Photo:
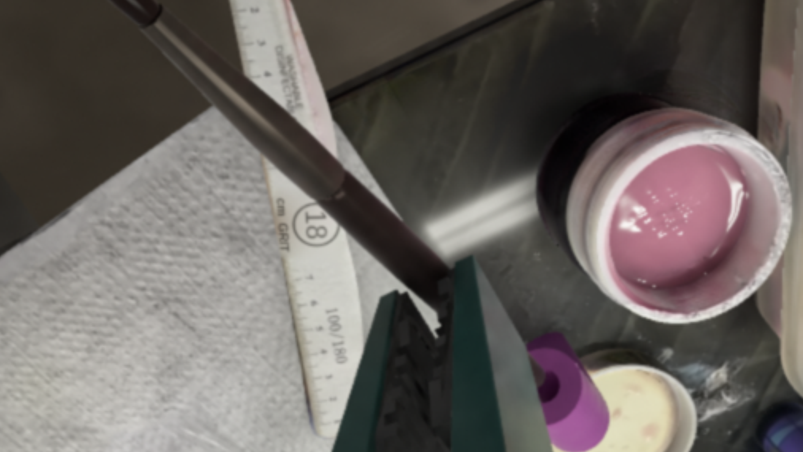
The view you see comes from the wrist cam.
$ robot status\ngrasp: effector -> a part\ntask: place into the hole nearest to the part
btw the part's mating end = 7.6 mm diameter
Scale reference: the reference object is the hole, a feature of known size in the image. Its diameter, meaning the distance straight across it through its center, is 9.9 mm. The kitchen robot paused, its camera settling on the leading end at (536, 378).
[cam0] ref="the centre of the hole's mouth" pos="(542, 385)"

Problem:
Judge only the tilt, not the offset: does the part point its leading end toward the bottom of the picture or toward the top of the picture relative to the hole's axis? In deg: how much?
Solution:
0°
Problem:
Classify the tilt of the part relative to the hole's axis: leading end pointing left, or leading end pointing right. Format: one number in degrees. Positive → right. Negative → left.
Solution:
0
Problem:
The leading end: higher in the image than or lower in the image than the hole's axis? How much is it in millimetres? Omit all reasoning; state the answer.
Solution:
Lower, 1.4 mm
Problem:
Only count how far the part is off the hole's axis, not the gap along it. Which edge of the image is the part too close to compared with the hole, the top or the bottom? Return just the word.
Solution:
bottom
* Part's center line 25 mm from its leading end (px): (505, 349)
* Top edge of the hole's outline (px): (541, 369)
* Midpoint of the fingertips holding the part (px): (453, 325)
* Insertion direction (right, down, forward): [0.42, 0.49, 0.77]
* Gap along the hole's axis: 11.1 mm
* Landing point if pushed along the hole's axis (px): (547, 389)
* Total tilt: 1°
